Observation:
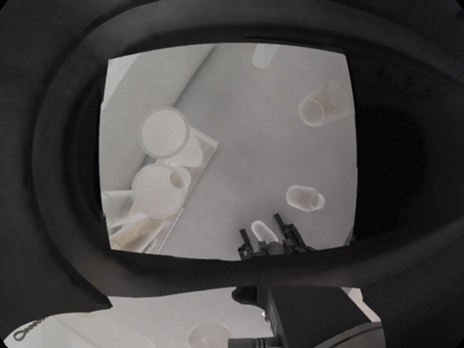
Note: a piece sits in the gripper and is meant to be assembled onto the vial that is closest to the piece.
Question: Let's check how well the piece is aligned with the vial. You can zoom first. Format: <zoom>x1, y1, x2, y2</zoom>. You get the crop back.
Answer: <zoom>230, 200, 330, 300</zoom>
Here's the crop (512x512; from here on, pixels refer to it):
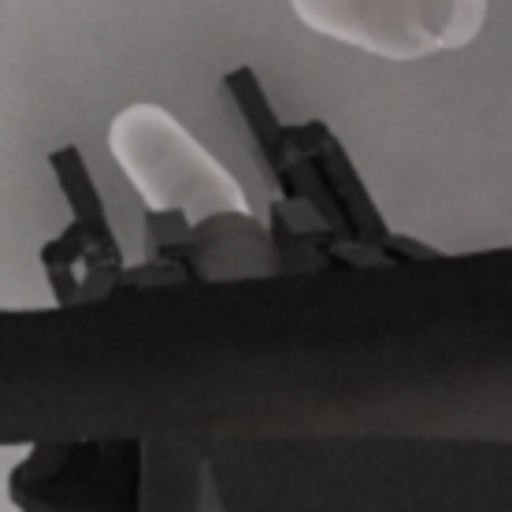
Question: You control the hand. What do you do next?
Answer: Swing the piece's tail end 5.4 degrees to the right and 2.8 degrees toward the top of the picture, pivoting on its leading end. Shift the piece 3.9 mm to the right. Then slide it straight on.
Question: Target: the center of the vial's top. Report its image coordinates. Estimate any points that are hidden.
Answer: [220, 228]
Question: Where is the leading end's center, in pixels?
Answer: [224, 252]
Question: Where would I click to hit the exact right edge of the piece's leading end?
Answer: [270, 250]
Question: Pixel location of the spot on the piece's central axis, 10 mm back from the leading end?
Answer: [234, 273]
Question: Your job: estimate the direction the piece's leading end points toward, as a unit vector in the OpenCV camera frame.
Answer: [0.00, -0.06, 1.00]
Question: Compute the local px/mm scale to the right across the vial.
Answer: 4.2
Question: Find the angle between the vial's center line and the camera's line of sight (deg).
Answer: 27.5 degrees
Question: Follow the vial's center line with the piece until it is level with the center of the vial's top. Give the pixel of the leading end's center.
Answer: [203, 227]
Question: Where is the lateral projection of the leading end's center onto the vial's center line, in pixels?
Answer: [241, 253]
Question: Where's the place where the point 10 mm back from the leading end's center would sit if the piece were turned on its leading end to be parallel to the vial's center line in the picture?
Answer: [238, 270]
